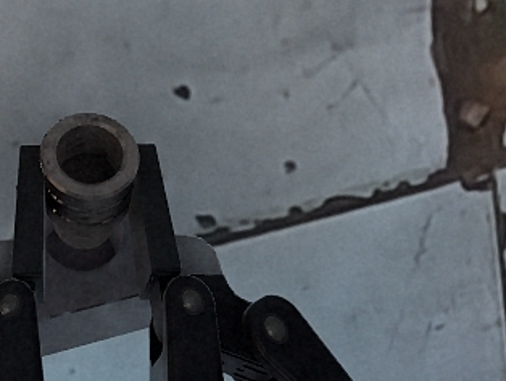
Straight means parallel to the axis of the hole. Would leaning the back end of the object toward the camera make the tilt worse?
Yes
